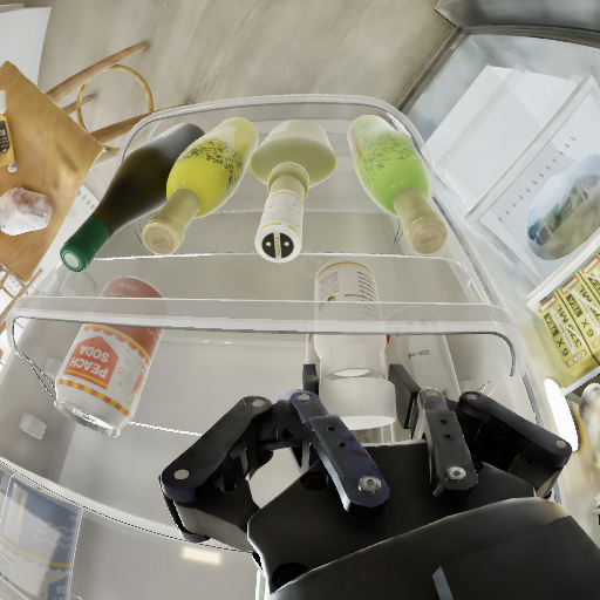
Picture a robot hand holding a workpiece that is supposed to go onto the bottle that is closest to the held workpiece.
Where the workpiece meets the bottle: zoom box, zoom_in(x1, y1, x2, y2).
zoom_in(280, 320, 410, 450)
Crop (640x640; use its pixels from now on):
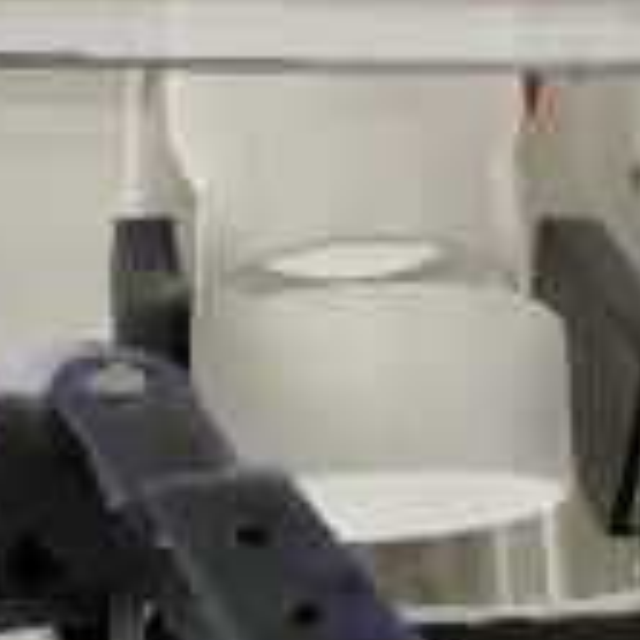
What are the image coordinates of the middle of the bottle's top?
[360, 319]
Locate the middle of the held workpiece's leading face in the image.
[362, 346]
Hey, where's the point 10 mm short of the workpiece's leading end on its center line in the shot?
[366, 433]
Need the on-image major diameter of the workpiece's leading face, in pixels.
402
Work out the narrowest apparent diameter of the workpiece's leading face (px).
112
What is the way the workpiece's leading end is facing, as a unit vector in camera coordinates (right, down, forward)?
[0.03, -0.83, 0.55]
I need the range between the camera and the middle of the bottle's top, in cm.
17.1 cm
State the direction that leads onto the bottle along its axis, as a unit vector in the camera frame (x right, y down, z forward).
[0.05, -0.73, 0.68]
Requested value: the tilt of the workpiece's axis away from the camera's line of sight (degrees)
74
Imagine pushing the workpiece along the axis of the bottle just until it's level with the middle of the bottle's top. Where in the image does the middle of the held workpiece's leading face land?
[360, 302]
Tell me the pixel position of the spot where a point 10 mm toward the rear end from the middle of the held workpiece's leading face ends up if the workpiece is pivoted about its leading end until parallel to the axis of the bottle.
[366, 429]
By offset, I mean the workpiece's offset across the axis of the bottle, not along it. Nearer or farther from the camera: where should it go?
farther
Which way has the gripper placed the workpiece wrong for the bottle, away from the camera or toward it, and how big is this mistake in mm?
Toward the camera, 4 mm.
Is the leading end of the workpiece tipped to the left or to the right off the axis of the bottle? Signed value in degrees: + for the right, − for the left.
1
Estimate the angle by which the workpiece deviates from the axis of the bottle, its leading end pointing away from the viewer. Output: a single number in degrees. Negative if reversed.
-10
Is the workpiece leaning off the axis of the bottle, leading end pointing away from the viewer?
no
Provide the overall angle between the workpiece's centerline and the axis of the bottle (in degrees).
10
